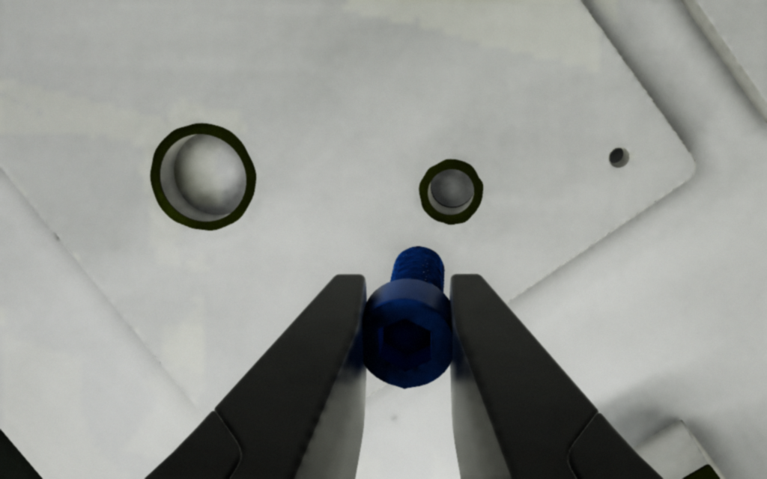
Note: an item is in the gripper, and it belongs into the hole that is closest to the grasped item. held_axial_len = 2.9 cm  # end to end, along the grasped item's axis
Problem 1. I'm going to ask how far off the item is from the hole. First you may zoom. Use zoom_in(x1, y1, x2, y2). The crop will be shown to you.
zoom_in(310, 120, 570, 380)
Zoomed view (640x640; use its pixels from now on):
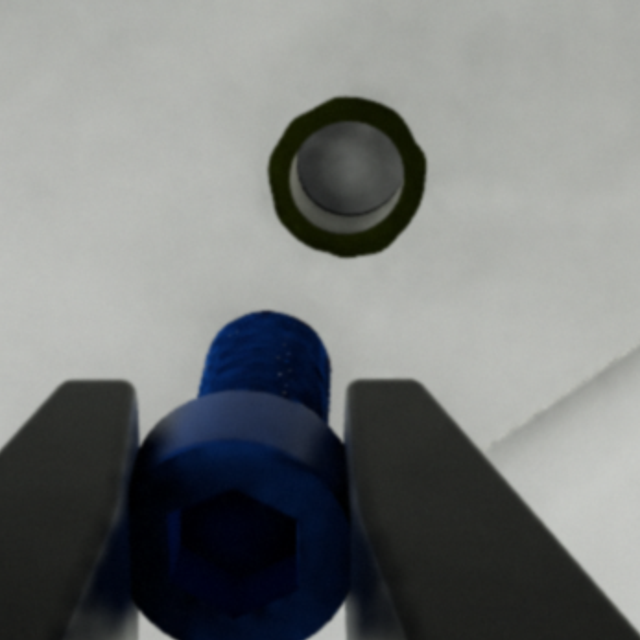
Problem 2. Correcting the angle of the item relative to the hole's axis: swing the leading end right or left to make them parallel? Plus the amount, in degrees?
Right, 1°
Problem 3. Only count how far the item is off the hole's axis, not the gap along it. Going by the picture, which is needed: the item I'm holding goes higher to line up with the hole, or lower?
higher
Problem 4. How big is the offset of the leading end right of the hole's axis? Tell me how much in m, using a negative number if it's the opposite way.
-0.004
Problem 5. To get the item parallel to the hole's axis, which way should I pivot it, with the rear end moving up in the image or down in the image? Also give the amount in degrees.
Up, 6°
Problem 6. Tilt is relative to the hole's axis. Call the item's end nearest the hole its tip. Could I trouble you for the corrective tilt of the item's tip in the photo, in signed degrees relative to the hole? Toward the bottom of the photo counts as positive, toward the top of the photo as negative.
+6°
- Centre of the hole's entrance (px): [346, 178]
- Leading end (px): [268, 366]
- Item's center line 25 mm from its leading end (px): [239, 528]
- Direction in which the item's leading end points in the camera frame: [0.10, -0.32, 0.94]
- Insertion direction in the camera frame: [0.12, -0.21, 0.97]
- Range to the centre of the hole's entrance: 15.3 cm
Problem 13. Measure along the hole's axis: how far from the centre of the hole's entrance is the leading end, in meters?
Hard to tell from nearly end-on: probably 0.014 to 0.030 m. A side view would settle it.
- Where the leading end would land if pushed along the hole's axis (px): [295, 284]
